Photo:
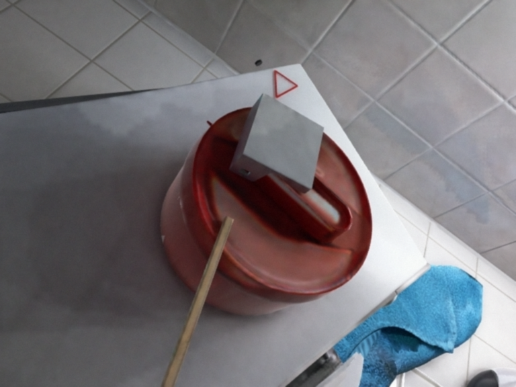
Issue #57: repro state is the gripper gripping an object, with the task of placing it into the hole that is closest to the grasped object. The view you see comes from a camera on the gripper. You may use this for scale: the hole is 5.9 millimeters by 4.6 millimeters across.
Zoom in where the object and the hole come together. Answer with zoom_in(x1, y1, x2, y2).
zoom_in(160, 130, 310, 280)
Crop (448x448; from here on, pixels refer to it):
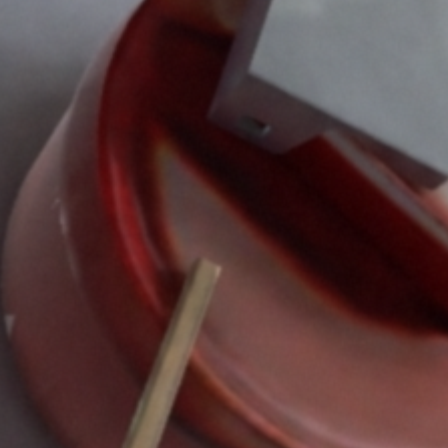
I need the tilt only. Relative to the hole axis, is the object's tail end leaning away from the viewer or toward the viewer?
toward
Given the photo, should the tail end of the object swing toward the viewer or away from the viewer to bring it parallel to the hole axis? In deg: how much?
5° away
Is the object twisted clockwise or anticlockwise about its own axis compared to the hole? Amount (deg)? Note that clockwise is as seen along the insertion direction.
Can't tell exactly from this view: probably between 13° clockwise and 20° anticlockwise. I'd look again from closer, or from another side.
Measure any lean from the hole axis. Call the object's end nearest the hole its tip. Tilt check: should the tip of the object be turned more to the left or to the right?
left
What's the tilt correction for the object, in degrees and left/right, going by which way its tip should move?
2° left
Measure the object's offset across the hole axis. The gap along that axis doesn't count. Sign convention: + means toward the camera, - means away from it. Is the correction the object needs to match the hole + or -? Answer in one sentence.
The correction is +.
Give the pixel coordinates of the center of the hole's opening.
(252, 126)
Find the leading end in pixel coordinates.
(206, 265)
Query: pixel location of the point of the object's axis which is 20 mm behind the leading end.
(172, 361)
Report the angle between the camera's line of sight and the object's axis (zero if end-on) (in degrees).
56
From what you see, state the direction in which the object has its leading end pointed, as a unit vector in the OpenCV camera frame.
[0.24, -0.74, 0.63]
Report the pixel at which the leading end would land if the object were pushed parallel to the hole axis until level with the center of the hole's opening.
(250, 131)
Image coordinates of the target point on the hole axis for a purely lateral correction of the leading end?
(208, 260)
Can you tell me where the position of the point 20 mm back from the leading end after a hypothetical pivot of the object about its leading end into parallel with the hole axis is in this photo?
(173, 367)
